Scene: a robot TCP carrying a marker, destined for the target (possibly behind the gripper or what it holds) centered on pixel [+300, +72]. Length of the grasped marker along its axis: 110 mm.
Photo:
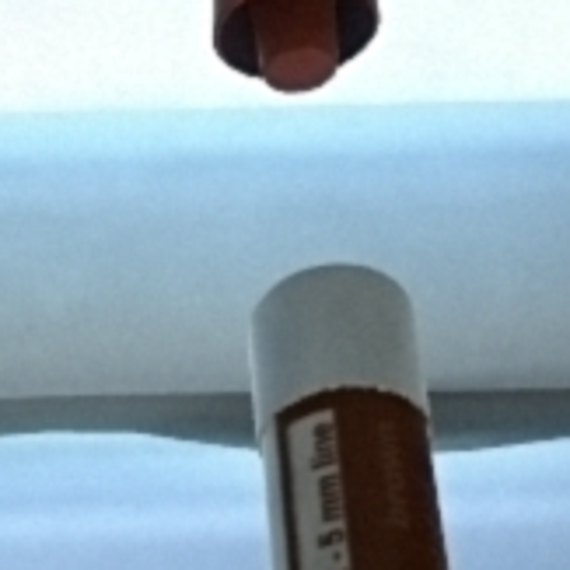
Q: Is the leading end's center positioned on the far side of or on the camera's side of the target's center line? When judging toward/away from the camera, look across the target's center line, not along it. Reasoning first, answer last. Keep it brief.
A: Leading end at (329, 316), target at (300, 72)
Gap along the axis ≈ 28.8 mm
Pushed straight on, it lands at (303, 90)
Its miss has a component of 18.4 px away from the camera
Scale that way ≈ 5.12 px/mm
Offset = 18.4 / 5.12 = 3.6 mm
Final answer: Far side

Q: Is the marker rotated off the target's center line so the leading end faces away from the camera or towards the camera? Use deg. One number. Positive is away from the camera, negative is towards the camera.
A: +14
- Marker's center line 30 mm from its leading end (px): (357, 546)
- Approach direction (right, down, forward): [-0.04, -0.94, 0.34]
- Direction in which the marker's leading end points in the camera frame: [0.01, -0.83, 0.55]
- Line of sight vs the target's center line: 56 degrees
